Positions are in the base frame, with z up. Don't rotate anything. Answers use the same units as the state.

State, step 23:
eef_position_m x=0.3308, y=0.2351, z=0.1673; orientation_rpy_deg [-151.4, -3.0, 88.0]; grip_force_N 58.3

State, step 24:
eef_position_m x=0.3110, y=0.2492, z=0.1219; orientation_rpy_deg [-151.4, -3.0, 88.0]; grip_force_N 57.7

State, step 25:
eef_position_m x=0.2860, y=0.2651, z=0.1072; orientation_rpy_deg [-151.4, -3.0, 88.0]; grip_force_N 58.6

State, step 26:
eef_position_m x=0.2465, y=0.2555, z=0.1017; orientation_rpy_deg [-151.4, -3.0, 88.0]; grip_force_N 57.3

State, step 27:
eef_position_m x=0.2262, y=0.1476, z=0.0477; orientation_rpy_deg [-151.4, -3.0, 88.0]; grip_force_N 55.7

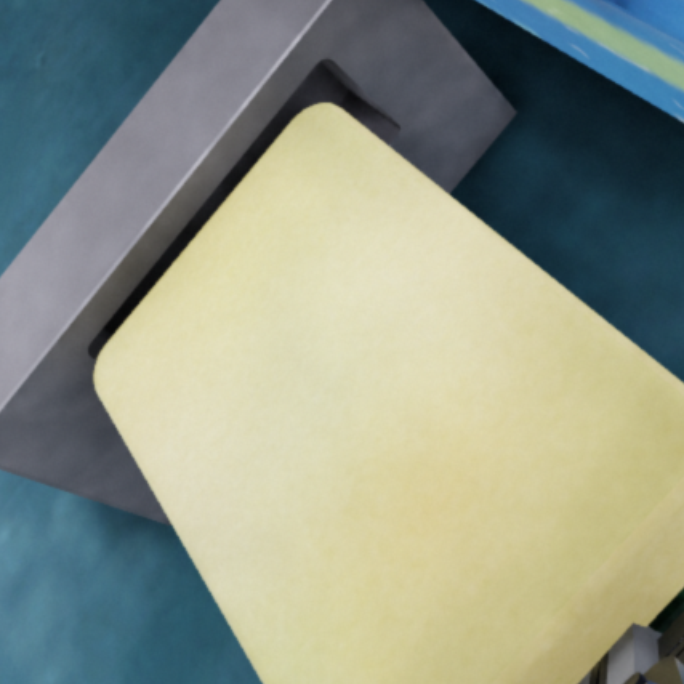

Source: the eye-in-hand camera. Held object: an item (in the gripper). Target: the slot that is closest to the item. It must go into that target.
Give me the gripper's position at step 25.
x=0.2860, y=0.2651, z=0.1072
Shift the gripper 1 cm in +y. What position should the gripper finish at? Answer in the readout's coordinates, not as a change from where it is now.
x=0.2262, y=0.1576, z=0.0477
